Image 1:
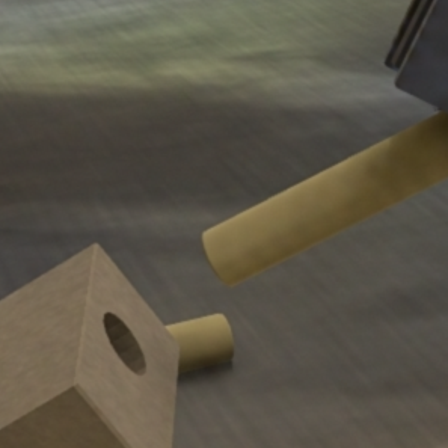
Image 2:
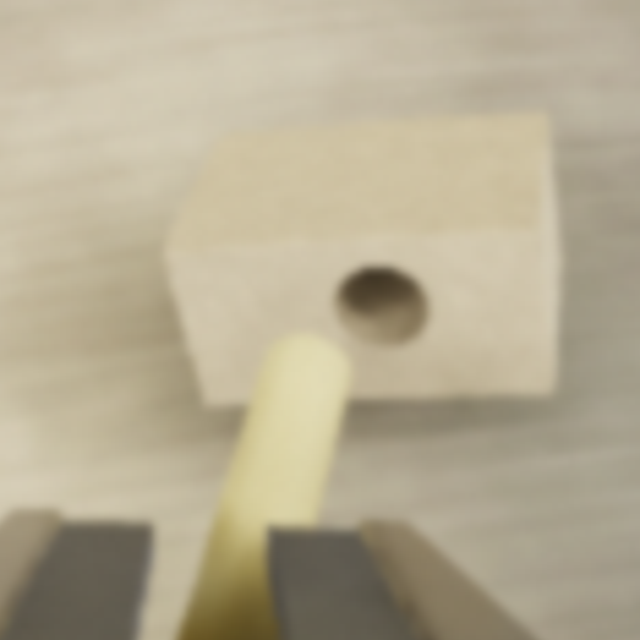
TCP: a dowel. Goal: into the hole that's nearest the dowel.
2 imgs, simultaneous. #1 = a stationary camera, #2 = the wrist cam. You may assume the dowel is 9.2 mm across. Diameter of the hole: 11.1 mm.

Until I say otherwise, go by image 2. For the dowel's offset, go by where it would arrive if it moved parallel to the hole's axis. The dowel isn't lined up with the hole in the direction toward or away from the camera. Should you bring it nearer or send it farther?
Farther
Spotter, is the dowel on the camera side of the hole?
Yes
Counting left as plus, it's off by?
6.3 mm
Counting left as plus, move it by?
-6.3 mm
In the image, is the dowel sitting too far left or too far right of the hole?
Left
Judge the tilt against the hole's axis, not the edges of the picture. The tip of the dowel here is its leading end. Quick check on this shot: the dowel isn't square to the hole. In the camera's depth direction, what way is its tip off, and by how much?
Toward the camera, 4°
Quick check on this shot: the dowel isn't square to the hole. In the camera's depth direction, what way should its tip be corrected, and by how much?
Away from the camera, 4°
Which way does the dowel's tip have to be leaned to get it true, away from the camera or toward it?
Away
